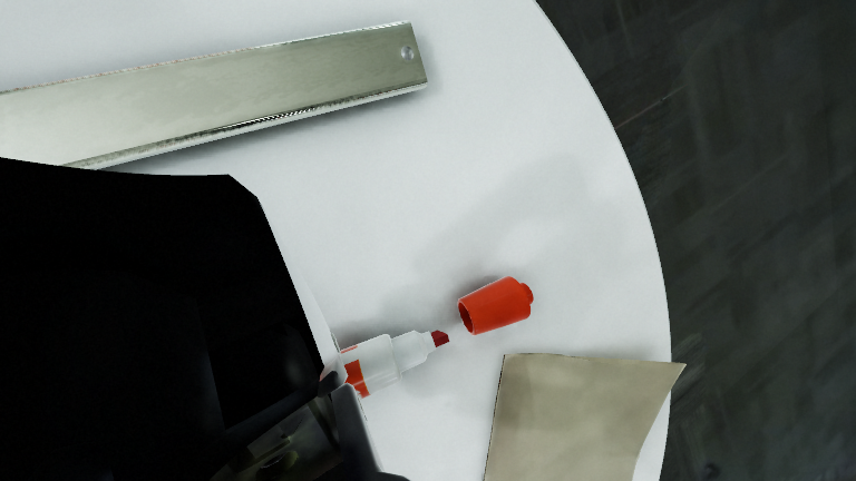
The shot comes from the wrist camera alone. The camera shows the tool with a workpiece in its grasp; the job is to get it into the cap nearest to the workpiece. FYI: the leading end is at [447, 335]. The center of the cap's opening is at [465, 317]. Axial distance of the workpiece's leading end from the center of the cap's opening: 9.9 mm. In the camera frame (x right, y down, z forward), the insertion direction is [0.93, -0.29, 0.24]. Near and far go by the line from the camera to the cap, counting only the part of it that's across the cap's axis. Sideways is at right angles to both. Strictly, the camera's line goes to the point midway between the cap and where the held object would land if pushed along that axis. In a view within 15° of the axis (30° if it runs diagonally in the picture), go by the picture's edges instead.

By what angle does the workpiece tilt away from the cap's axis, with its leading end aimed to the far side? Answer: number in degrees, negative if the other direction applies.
-1
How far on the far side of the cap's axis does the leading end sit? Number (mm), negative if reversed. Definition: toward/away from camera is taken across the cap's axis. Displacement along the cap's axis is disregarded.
-2
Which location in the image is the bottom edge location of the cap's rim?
[472, 332]
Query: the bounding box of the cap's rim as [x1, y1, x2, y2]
[458, 302, 473, 332]
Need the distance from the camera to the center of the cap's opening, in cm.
10.4 cm
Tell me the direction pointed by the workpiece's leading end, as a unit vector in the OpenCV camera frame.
[0.93, -0.30, 0.23]
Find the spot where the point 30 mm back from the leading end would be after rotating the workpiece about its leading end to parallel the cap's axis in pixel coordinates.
[367, 369]
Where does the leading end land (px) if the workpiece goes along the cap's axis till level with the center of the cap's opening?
[470, 325]
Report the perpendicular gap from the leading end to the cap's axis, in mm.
4 mm
